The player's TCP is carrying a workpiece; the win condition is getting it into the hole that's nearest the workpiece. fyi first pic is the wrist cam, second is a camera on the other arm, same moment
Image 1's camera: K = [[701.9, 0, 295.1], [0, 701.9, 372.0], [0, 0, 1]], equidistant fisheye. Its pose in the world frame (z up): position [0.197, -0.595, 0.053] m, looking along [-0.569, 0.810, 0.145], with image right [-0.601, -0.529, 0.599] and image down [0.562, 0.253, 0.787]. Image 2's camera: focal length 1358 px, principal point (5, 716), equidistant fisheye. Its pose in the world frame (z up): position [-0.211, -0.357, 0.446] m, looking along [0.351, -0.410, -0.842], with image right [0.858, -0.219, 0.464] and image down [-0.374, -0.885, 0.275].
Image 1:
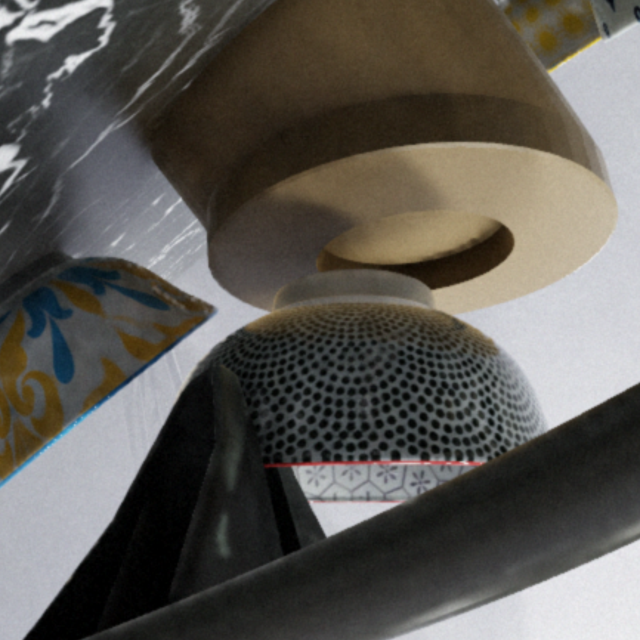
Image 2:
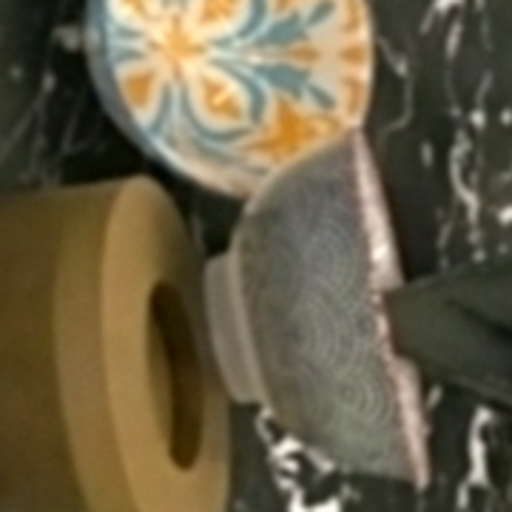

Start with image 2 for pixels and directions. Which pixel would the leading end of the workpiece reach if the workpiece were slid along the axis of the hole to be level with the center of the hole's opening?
(184, 335)
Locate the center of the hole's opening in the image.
(175, 375)
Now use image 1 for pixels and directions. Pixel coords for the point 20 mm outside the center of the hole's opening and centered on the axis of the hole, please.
(424, 316)
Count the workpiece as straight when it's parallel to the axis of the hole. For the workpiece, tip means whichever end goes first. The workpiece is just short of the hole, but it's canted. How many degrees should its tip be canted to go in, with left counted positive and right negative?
+4°
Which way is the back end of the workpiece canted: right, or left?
It's canted left.
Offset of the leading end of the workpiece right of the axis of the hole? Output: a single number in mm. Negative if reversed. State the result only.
-21
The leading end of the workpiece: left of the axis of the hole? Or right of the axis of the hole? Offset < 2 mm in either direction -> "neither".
left
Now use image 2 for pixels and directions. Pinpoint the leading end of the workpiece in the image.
(224, 330)
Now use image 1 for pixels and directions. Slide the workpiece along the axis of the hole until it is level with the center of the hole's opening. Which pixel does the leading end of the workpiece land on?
(349, 257)
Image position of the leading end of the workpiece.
(354, 298)
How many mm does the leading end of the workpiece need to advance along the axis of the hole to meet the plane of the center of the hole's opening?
14 mm
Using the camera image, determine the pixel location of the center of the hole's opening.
(416, 257)
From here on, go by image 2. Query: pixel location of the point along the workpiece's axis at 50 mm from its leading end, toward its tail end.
(371, 305)
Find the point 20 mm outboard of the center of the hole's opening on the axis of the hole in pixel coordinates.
(234, 368)
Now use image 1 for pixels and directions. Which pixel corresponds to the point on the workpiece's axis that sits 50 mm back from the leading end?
(356, 462)
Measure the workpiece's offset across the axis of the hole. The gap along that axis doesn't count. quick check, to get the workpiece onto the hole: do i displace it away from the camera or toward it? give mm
away from the camera, 6 mm
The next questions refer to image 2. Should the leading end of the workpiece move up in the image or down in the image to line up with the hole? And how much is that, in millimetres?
down, 13 mm
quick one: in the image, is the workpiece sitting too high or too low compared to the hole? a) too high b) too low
a
